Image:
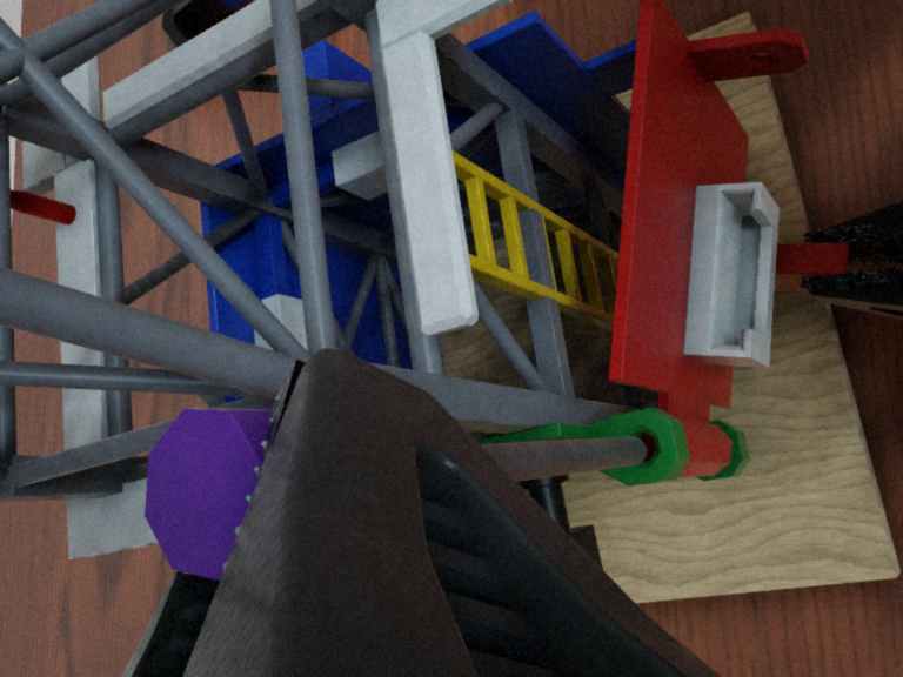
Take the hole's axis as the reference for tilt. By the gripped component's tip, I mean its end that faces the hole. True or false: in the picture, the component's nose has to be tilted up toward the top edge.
False
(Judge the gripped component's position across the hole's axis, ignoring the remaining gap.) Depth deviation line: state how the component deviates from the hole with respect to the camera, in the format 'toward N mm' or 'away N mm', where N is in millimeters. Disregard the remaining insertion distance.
toward 1.8 mm
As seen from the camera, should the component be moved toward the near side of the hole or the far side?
far
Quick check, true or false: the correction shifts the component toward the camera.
False
